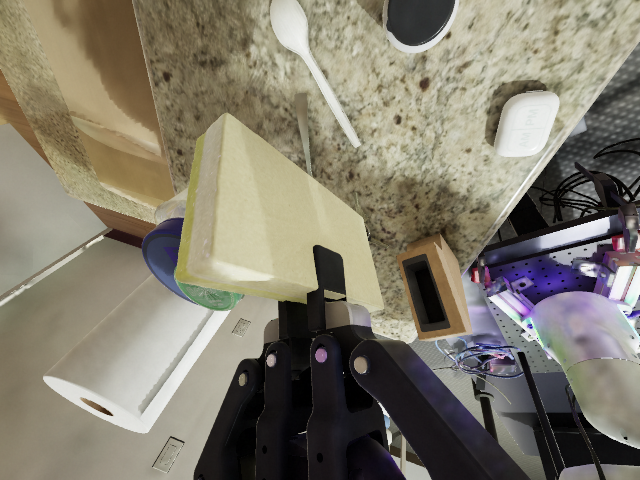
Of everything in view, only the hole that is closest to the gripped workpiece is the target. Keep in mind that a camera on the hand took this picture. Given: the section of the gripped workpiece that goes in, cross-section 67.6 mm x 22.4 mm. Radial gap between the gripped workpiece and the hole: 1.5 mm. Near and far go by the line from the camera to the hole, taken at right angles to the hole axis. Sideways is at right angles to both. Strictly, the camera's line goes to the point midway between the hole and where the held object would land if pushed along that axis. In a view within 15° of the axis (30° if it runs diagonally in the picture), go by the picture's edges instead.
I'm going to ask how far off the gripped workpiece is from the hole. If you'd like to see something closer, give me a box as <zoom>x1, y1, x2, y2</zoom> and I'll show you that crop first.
<zoom>130, 40, 520, 430</zoom>
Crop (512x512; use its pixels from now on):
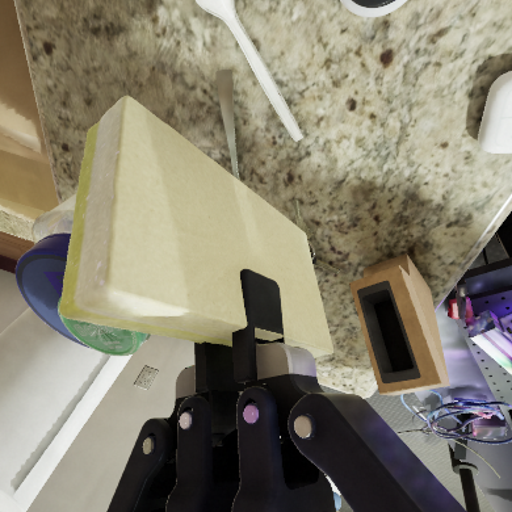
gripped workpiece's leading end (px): (301, 294)
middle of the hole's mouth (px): (385, 330)
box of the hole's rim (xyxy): [361, 288, 414, 374]
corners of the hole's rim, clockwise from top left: (361, 297), (387, 288), (414, 368), (383, 374)
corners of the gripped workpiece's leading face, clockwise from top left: (274, 248), (306, 233), (335, 352), (295, 363)

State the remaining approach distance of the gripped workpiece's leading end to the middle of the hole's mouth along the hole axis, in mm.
Unclear at this size: about 129 to 163 mm. A closer look would settle it.
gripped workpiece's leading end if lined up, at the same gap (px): (295, 282)
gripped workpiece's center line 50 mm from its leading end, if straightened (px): (242, 265)
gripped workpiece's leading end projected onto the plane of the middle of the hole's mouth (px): (390, 338)

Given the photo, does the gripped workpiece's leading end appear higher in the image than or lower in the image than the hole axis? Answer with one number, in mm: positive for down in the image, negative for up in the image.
4.4

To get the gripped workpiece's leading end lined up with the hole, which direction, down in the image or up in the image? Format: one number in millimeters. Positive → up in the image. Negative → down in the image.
4.4

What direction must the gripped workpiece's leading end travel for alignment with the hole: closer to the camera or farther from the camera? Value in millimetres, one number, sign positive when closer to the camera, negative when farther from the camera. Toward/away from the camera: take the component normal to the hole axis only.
-7.0

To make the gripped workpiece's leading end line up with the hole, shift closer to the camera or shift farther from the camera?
farther
